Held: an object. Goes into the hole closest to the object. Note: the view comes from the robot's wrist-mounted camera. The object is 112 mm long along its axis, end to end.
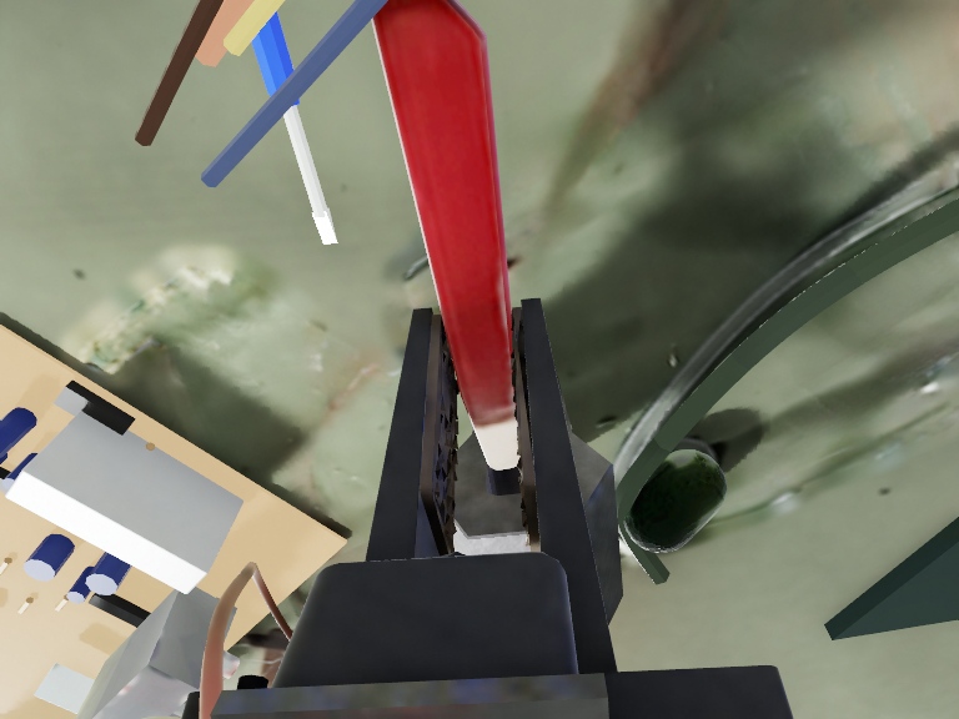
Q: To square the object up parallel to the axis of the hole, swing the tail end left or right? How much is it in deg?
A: 0°

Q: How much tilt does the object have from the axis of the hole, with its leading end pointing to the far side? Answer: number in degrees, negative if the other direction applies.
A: +1

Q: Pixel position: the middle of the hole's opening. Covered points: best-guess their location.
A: (517, 473)

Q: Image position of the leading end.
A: (505, 456)

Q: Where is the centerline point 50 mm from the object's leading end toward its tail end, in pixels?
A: (469, 268)

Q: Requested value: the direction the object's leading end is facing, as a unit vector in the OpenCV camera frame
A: [0.17, 0.85, 0.50]

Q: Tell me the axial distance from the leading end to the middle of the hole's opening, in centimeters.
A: 0.60 cm

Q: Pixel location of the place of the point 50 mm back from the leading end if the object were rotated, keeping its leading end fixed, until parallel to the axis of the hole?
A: (471, 266)

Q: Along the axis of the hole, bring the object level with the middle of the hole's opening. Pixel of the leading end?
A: (508, 475)
